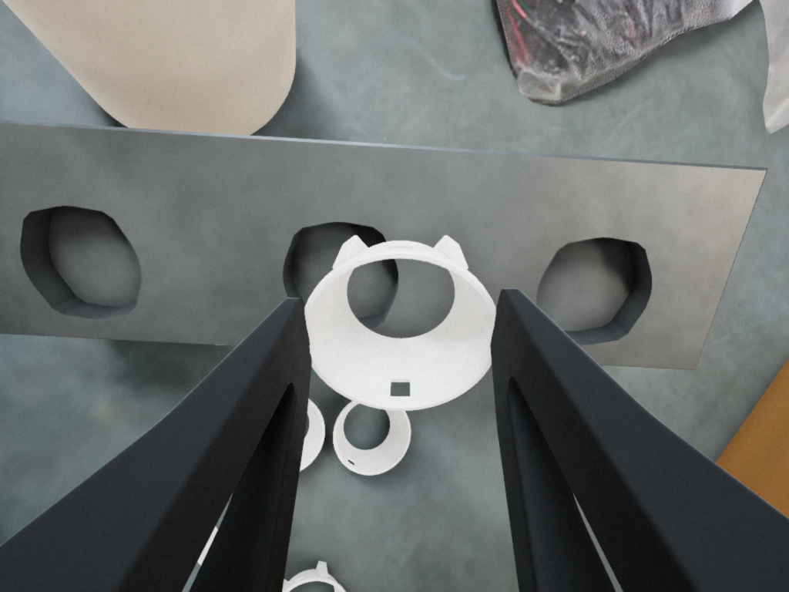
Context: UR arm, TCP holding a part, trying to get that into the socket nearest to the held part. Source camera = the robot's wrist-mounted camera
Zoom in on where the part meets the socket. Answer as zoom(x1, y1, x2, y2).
zoom(220, 140, 640, 560)
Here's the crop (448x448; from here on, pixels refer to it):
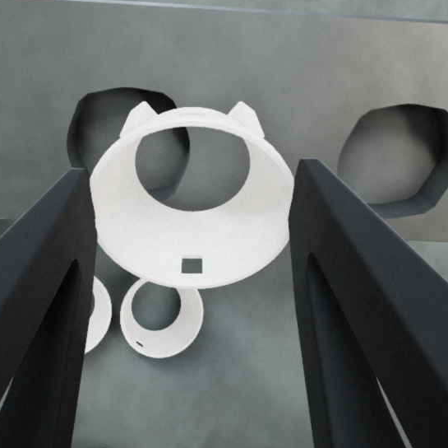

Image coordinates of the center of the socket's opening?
(128, 148)

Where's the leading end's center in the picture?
(192, 165)

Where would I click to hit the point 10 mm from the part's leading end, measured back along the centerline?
(191, 192)

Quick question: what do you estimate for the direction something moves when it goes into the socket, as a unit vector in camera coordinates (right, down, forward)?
[0.00, -0.35, 0.94]

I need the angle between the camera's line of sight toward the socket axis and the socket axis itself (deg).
19°

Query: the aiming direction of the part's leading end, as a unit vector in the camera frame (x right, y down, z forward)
[0.02, -0.52, 0.85]

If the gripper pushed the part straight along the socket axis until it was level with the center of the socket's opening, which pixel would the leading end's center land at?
(190, 129)

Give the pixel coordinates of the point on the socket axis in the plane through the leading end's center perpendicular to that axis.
(111, 190)

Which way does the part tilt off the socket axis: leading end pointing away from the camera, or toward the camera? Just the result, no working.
Toward

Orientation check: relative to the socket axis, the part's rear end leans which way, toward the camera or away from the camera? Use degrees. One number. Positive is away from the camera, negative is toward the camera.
11

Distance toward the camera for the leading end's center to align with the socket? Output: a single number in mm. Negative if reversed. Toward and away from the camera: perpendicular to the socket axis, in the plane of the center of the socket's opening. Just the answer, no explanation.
-9

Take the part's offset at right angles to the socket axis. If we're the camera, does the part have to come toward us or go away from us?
away from us
